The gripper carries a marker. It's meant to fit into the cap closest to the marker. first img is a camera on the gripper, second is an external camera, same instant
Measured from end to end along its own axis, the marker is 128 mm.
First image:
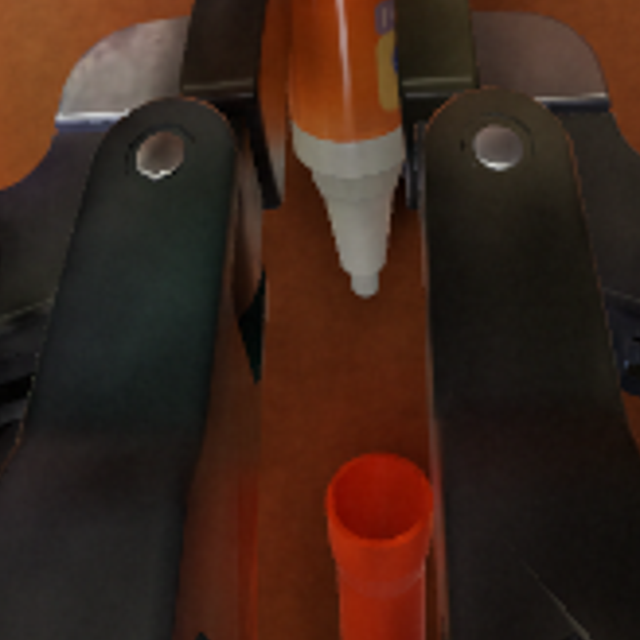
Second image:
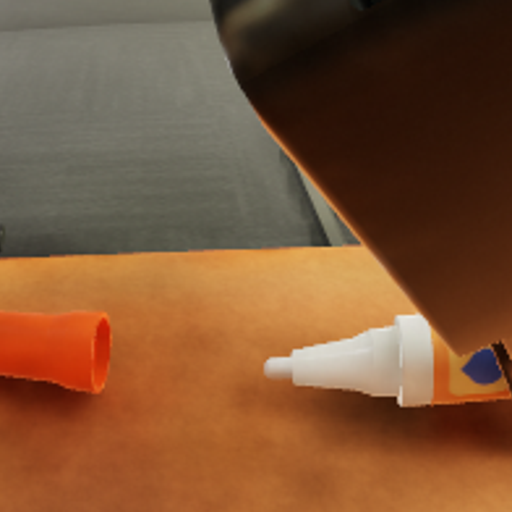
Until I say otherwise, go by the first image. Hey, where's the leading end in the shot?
(365, 290)
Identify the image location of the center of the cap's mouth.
(379, 496)
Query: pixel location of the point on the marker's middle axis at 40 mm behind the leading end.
(346, 27)
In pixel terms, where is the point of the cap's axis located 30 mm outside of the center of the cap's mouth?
(372, 294)
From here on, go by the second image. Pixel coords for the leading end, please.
(264, 369)
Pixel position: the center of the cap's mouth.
(101, 352)
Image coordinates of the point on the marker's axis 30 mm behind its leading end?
(432, 358)
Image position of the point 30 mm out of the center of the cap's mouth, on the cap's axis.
(267, 366)
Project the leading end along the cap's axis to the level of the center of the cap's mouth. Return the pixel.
(103, 355)
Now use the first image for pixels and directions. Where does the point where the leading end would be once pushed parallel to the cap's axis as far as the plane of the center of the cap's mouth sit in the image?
(371, 487)
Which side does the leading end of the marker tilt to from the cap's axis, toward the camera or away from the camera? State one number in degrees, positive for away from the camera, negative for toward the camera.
8
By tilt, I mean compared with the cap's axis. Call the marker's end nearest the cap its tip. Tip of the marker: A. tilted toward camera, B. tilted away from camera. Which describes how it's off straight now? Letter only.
B
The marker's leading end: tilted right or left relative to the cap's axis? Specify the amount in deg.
Right, 2°
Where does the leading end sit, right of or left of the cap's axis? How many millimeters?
Left, 1 mm
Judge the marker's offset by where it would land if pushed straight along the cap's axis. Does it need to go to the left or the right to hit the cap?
right
